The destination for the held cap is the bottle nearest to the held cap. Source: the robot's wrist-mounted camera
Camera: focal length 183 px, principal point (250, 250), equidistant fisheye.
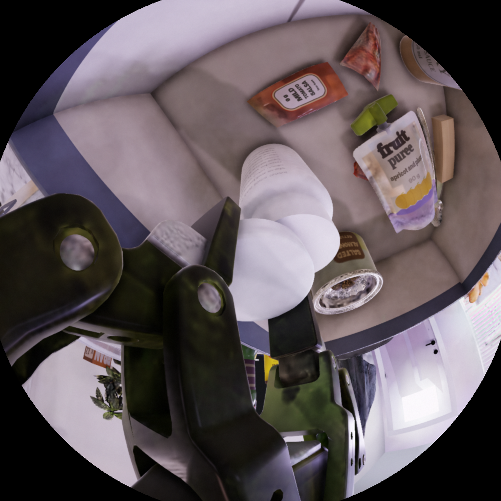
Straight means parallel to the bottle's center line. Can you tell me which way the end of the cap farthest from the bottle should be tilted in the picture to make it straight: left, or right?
Left

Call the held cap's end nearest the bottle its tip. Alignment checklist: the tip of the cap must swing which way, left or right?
right

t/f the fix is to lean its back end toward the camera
false

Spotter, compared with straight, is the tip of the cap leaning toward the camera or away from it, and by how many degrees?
Away from the camera, 9°

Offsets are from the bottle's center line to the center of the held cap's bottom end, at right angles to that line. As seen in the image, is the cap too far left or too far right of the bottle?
Too far left
